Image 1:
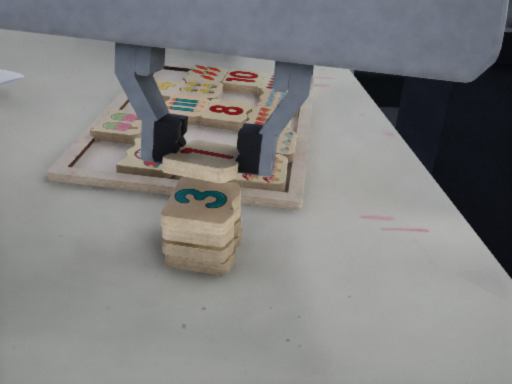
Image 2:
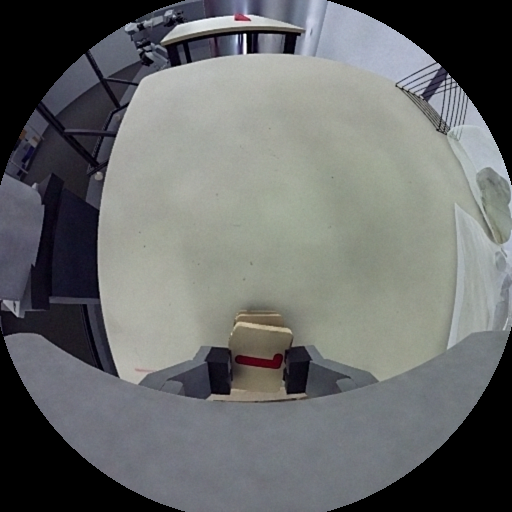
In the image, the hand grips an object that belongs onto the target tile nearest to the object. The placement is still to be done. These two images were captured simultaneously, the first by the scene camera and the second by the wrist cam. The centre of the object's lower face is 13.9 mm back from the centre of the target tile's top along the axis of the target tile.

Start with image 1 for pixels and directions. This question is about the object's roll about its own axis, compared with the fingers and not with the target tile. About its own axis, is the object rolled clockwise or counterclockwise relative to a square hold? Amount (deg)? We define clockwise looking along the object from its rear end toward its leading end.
clockwise, 9 degrees
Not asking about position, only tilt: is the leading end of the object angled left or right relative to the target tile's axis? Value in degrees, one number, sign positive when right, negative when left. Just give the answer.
-2
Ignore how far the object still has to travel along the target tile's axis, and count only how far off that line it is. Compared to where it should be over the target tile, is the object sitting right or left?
right
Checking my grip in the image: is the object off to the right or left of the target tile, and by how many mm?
Right, 2 mm
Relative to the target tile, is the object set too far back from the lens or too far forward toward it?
Too far back from the lens, 1 mm.
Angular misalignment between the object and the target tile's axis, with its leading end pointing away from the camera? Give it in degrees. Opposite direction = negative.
-10
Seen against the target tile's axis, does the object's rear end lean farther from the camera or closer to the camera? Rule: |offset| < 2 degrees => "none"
farther
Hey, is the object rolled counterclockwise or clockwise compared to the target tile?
clockwise
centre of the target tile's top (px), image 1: (204, 198)
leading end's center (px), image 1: (209, 167)
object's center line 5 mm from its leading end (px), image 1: (210, 155)
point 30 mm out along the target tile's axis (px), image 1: (206, 131)
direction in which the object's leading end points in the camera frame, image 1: [-0.10, 0.94, 0.32]
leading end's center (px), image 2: (256, 357)
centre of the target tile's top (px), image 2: (258, 346)
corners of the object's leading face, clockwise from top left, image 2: (232, 320), (292, 328), (277, 387), (223, 380)
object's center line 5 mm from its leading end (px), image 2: (256, 362)
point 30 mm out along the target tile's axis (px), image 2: (261, 366)
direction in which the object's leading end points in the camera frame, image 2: [-0.01, 0.03, 1.00]
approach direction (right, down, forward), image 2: [-0.02, 0.20, 0.98]
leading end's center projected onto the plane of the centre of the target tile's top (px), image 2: (255, 349)
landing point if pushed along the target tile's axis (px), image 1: (208, 196)
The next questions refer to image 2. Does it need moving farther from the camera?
No.
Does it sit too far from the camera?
Yes.
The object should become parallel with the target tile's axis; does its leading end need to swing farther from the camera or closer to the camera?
farther
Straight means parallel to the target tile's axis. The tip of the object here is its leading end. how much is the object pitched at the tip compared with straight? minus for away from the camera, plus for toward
+10°
